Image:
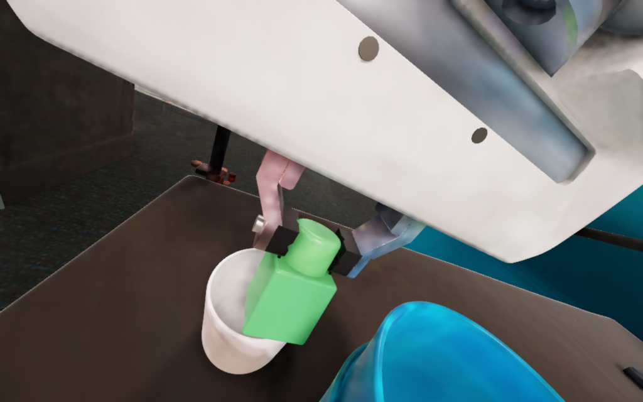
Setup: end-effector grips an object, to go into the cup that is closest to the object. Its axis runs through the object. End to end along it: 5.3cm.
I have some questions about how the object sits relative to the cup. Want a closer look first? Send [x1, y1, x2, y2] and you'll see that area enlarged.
[90, 122, 370, 402]
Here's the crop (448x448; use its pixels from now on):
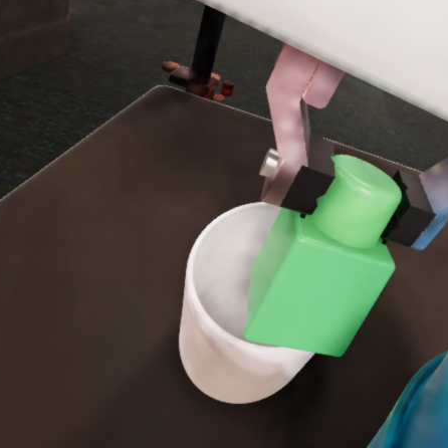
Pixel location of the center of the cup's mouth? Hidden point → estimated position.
(279, 263)
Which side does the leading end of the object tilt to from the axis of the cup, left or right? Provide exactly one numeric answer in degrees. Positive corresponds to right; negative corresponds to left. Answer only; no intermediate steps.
-2
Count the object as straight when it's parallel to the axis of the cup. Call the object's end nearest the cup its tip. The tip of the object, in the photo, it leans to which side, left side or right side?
left
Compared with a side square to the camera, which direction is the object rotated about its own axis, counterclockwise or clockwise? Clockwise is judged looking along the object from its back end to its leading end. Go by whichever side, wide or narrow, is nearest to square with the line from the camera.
Counterclockwise
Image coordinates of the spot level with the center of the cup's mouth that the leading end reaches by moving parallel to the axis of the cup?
(288, 317)
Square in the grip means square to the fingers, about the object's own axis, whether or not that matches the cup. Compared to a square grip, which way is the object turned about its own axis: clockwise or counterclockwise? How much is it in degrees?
0°
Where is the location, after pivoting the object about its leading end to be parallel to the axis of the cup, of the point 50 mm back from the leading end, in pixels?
(350, 200)
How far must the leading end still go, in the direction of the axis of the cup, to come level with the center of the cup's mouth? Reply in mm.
5.5 mm
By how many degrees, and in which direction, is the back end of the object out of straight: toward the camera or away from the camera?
16°, away from the camera
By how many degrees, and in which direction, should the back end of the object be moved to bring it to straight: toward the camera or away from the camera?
16°, toward the camera
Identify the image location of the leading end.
(293, 307)
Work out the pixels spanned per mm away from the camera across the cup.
2.3
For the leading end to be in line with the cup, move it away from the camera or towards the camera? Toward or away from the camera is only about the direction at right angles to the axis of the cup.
Away
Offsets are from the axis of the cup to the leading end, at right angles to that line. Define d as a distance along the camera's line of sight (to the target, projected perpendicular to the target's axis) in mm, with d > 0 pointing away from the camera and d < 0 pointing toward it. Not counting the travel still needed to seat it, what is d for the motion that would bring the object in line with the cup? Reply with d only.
17.3
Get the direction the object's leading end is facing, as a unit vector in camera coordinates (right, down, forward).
[-0.47, 0.87, 0.16]
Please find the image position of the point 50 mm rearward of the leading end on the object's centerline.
(364, 181)
